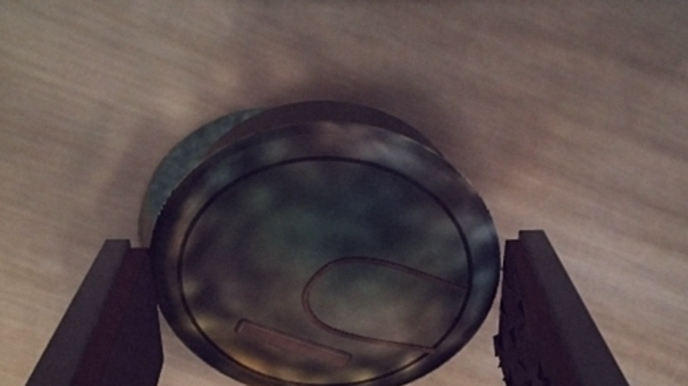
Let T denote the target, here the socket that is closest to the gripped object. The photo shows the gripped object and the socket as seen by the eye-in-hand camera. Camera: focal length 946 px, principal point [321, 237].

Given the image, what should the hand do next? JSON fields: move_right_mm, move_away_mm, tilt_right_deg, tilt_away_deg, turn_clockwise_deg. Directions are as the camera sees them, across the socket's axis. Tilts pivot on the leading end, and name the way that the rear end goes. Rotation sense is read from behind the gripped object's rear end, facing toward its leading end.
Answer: {"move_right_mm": -7.8, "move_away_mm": 7.0, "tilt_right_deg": 5, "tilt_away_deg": -9, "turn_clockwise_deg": 0}

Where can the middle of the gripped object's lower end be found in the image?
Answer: [323, 223]

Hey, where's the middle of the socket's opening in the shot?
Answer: [275, 236]

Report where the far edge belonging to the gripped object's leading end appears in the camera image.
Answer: [334, 327]

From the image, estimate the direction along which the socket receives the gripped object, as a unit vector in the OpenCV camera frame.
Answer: [-0.07, -0.45, 0.89]

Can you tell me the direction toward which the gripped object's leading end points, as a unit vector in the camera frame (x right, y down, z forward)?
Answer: [0.01, -0.59, 0.81]

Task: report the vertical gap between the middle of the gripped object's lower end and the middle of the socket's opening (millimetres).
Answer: 11.6

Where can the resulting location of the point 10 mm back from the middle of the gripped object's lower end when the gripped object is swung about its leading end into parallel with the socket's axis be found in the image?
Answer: [328, 253]

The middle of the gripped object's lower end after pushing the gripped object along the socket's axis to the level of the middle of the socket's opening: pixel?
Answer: [318, 192]
